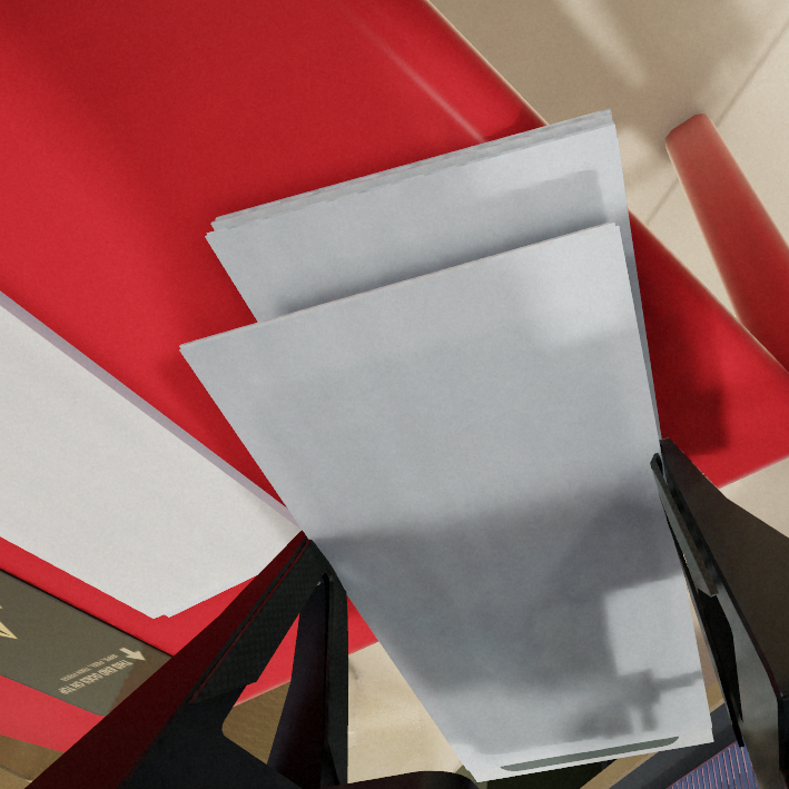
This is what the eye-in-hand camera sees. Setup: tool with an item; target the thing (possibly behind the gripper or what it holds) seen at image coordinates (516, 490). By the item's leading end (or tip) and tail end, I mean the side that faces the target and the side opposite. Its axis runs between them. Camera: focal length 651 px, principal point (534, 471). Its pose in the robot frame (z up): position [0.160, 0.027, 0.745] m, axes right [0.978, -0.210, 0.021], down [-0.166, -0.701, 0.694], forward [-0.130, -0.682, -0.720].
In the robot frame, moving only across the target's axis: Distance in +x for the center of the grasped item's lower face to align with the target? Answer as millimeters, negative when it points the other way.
+1

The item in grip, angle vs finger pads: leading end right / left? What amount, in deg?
Hard to tell from this view: somewhere between 24 degrees left and 9 degrees right. I'd look again from closer, or from another side.

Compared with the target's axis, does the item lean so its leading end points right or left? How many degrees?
left, 1 degree

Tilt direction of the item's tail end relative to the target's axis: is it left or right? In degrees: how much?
right, 1 degree

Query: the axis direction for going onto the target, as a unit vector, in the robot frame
[0.00, 0.00, -1.00]

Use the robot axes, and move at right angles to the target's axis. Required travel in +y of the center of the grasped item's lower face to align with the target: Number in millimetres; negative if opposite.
+11

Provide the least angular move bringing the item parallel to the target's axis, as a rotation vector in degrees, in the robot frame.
[5, -2, 0]

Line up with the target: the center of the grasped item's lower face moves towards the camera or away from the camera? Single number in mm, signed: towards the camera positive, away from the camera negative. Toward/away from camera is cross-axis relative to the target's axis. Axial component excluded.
+11

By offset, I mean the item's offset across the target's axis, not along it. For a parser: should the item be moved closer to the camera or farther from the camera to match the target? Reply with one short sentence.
It should be moved closer to the camera.

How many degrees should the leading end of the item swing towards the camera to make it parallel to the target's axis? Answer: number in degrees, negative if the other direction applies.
+6

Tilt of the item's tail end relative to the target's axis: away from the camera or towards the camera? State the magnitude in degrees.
towards, 6 degrees

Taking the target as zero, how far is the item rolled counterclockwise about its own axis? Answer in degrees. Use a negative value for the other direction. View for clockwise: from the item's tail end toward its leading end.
+1

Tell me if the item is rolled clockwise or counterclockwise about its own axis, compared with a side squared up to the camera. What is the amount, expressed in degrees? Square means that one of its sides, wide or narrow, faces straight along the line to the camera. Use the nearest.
counterclockwise, 15 degrees
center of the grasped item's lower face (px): (522, 597)
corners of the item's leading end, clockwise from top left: (180, 344), (614, 220), (713, 739), (477, 780)
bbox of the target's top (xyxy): [200, 122, 691, 664]
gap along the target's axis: 28 mm
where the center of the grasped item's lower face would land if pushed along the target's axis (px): (521, 517)
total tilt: 6 degrees
